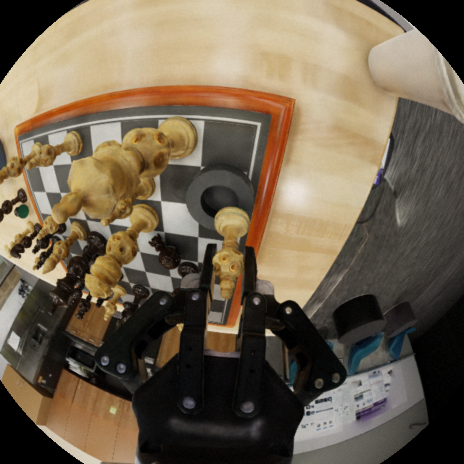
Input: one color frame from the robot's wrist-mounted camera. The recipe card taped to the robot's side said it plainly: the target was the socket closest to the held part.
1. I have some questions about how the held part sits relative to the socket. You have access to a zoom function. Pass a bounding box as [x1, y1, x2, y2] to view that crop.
[150, 150, 310, 310]
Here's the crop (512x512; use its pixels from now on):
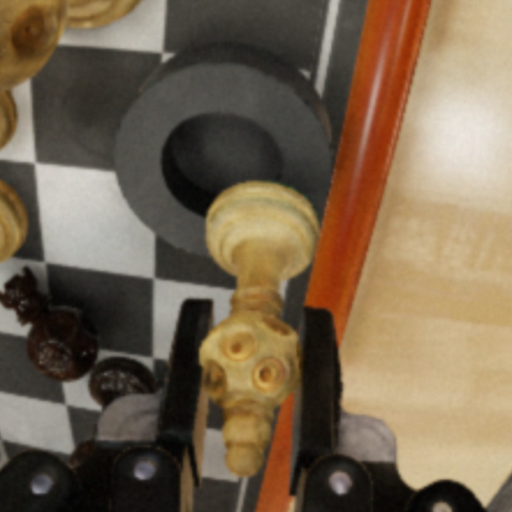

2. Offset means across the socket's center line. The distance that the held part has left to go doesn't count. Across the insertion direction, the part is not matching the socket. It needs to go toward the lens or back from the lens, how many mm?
Toward the lens, 7.9 mm.

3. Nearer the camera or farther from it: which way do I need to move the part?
Nearer the camera.
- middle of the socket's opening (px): [221, 169]
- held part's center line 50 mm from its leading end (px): [249, 391]

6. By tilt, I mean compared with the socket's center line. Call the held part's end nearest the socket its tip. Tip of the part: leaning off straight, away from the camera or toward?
Toward

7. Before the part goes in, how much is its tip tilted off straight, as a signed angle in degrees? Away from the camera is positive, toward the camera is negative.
-9°

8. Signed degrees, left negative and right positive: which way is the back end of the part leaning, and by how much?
+2°

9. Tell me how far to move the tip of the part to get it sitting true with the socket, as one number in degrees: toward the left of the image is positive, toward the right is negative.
-2°
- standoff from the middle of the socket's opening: 0.0097 m
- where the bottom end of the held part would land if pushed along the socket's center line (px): [264, 203]

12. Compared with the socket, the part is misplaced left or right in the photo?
Right

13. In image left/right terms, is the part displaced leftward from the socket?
No
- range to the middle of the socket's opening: 15.9 cm
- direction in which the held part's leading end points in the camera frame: [0.05, -0.72, 0.70]
